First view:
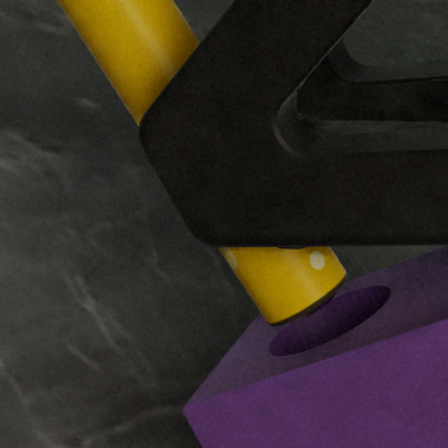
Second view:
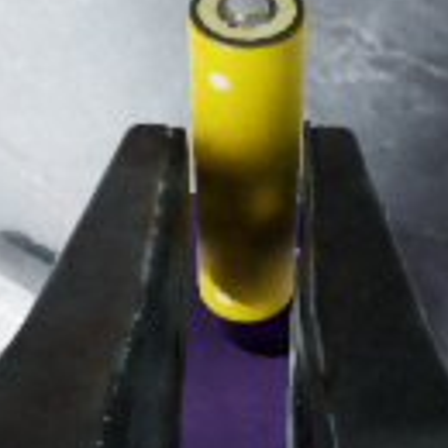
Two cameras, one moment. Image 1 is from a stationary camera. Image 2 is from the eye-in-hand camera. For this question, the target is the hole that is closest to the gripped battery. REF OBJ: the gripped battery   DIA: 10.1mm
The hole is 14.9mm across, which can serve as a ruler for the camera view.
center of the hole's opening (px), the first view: (329, 320)
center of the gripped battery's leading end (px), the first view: (312, 307)
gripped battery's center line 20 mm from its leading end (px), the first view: (212, 150)
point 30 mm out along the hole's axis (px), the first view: (204, 75)
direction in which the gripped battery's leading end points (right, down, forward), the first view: [0.54, 0.80, 0.24]
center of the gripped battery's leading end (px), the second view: (246, 291)
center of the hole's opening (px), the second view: (276, 300)
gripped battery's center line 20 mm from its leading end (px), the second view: (246, 178)
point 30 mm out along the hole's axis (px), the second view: (279, 152)
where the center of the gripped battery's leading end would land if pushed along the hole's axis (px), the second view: (246, 303)
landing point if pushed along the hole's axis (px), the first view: (325, 331)
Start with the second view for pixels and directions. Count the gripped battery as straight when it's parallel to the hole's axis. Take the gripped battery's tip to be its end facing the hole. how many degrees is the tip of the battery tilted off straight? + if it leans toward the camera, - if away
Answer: +6°
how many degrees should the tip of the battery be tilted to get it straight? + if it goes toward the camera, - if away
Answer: -6°
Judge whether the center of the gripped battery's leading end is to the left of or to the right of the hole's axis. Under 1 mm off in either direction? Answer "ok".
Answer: left
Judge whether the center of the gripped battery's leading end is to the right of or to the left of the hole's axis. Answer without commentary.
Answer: left
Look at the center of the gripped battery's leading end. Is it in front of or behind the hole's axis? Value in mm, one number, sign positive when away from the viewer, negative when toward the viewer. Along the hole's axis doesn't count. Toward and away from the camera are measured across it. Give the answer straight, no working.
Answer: -0.4
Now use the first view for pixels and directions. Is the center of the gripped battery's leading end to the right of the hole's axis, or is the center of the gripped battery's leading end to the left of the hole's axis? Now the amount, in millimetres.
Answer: left, 0.9 mm
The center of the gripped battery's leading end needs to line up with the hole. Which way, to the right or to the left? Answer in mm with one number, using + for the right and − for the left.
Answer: 0.9
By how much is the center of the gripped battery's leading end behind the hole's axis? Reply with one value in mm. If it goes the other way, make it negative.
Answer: -3.2
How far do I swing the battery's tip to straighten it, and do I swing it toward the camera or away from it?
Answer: 3°, away from the camera
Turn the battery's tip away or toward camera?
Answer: away
